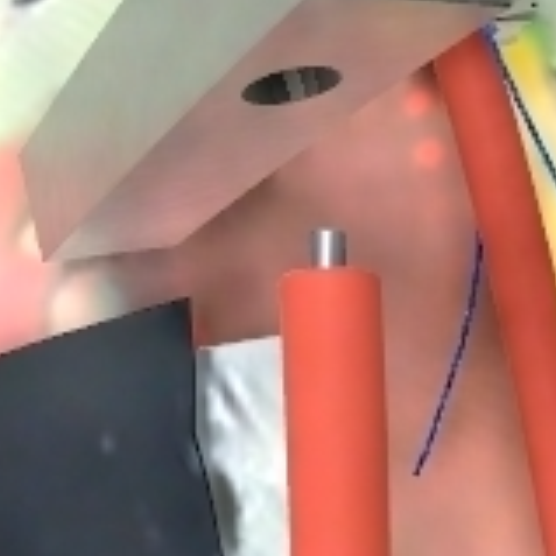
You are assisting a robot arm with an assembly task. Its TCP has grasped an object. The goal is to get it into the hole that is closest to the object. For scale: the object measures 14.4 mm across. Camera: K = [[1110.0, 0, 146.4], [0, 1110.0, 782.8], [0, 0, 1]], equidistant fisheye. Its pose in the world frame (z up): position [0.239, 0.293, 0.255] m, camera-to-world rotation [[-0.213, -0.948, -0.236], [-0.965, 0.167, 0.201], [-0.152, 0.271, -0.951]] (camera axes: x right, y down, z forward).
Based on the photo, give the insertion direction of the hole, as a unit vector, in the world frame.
[1.00, 0.00, 0.00]
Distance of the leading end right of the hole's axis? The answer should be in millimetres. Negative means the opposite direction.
-0.3
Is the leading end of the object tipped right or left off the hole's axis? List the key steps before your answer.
Leading end at (326, 230)
30 mm back along its center line: (336, 435)
If it were straight, that would be at (372, 432)
The difference has a component of 35.5 px left
At about 7.01 px/mm, that's 35.5 / 7.01 = 5.1 mm
Its back end leans asin(5.1 / 30) = 10° that way, so its leading end points right
Answer: right
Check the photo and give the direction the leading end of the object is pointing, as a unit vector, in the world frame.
[0.99, -0.17, 0.01]
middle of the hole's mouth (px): (291, 86)
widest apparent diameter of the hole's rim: 102 px
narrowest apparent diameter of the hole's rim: 33 px
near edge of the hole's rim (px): (287, 69)
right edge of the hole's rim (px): (342, 75)
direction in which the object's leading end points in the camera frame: [-0.05, -0.96, -0.28]
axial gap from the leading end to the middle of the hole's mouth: 24.4 mm
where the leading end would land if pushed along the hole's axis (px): (287, 78)
